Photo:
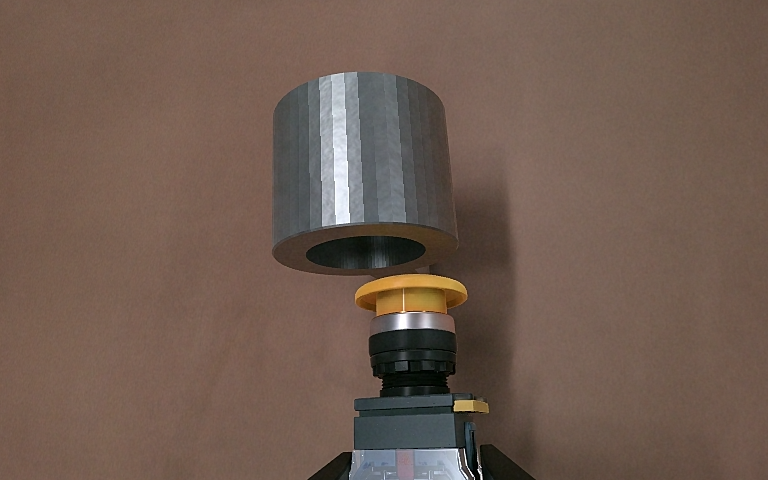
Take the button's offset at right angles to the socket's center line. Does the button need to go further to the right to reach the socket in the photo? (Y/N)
N

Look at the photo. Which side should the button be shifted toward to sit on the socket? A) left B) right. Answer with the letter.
A

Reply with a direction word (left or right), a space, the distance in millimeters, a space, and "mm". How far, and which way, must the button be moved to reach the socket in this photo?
left 15.0 mm

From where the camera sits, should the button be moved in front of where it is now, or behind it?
in front

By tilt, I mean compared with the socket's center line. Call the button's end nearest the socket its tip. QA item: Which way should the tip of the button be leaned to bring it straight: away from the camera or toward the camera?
The tip should be leaned 4° toward the camera.

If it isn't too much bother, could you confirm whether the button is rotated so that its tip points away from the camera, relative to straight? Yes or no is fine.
Yes

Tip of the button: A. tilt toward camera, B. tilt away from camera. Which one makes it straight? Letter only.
A

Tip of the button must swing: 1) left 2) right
1

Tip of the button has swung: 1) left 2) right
2

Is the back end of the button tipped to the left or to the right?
left
